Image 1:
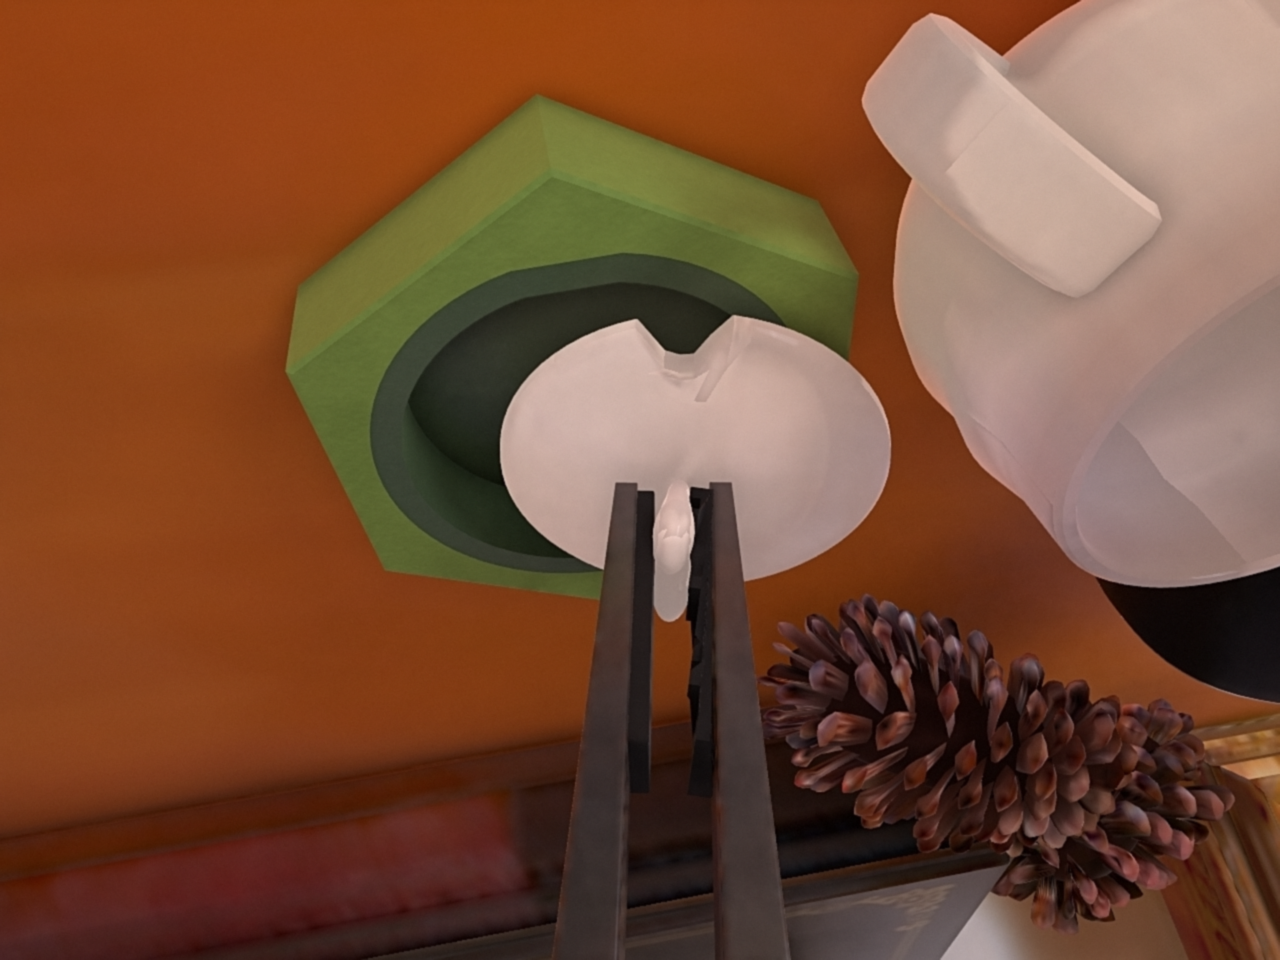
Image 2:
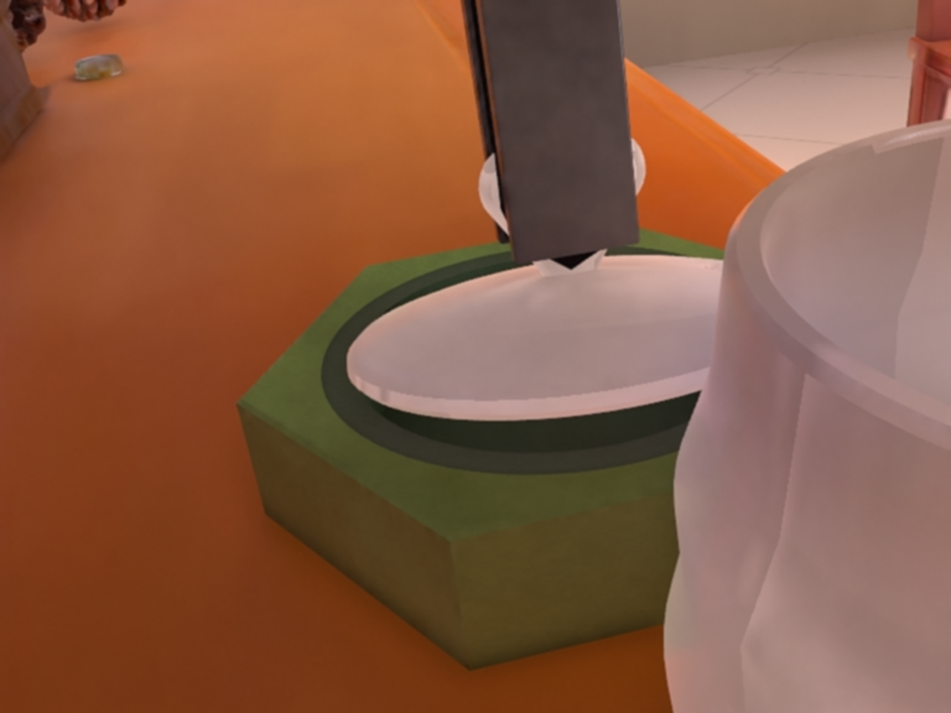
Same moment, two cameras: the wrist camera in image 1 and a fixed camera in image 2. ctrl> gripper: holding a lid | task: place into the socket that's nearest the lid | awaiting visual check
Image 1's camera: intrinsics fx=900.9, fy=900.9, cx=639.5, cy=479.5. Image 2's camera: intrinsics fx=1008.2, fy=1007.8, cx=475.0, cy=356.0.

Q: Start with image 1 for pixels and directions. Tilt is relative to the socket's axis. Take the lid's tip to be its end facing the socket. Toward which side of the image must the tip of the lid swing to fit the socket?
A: Left
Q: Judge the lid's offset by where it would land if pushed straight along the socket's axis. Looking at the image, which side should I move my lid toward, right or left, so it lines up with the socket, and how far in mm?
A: Left, 17.7 mm
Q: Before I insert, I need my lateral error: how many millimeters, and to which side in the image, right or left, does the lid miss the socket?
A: 17.7 mm, right
